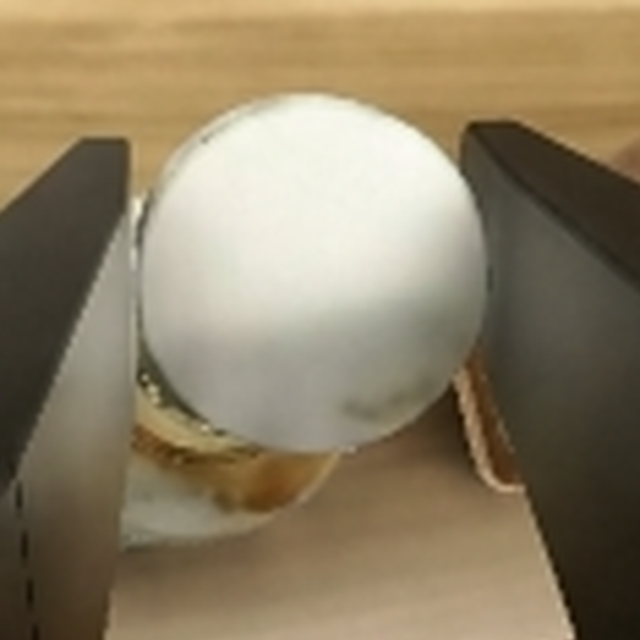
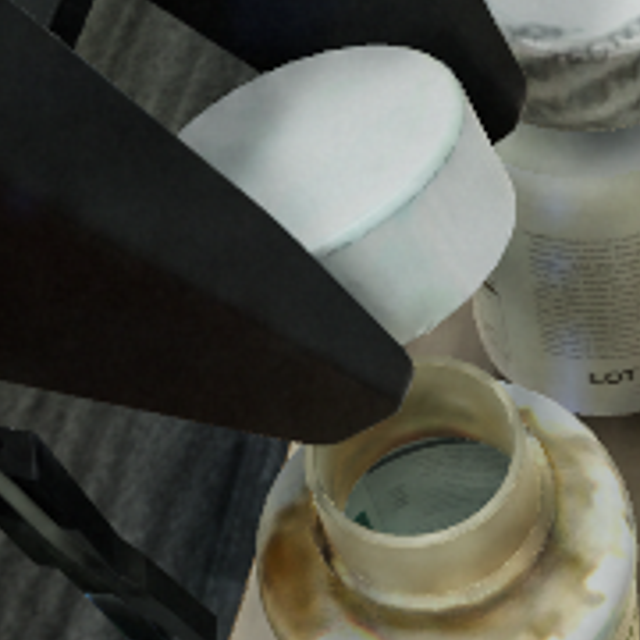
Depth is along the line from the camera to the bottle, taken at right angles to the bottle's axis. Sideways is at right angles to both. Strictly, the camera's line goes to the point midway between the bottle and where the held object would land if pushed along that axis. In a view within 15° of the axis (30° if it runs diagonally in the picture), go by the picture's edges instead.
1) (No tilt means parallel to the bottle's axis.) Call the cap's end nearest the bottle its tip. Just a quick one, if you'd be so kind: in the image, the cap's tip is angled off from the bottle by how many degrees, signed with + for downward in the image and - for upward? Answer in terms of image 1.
-19°

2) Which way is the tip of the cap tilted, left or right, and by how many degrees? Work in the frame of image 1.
Right, 9 degrees
